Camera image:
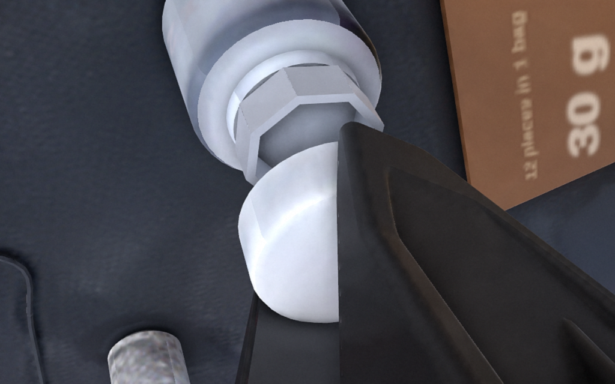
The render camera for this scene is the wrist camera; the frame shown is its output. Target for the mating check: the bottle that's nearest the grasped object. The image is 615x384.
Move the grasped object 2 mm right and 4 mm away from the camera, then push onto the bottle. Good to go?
Not yet. That move goes the wrong way. Tilt the grasped object's tail end 2° right, pivoting on its leading end. Shift the grasped object 2 mm right and 4 mm toward the camera. Then push it straight on.
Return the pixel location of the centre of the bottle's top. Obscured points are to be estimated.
(315,152)
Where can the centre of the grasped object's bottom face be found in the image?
(329,207)
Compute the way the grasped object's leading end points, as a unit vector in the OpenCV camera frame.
[-0.25, -0.67, 0.70]
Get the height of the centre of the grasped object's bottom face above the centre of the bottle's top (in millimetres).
8 mm
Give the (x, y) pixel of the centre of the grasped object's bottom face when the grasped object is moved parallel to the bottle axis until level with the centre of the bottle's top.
(313,173)
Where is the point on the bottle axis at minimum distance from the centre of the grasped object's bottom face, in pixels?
(331,186)
